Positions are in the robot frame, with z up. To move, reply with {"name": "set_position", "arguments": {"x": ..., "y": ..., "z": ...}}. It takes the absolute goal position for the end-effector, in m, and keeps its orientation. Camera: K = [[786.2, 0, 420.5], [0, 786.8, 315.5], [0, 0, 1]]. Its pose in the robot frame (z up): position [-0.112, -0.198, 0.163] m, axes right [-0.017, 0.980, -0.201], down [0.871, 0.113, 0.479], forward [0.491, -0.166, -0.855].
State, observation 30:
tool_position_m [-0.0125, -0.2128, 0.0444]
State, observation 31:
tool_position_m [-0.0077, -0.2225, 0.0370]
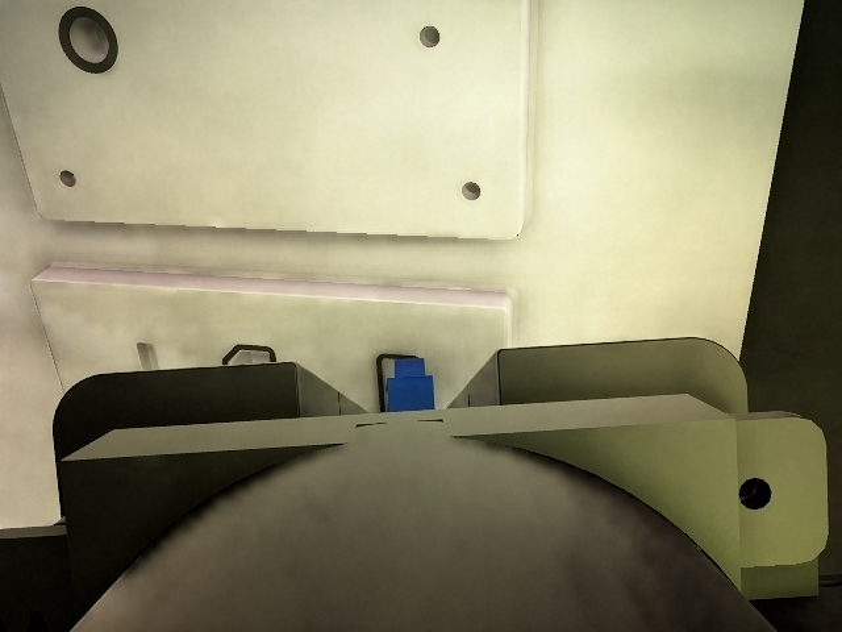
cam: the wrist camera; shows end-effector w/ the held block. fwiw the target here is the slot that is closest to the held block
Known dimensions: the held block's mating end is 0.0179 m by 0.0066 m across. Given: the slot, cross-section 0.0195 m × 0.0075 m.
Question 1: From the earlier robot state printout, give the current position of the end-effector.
[-0.0077, -0.2225, 0.0370]
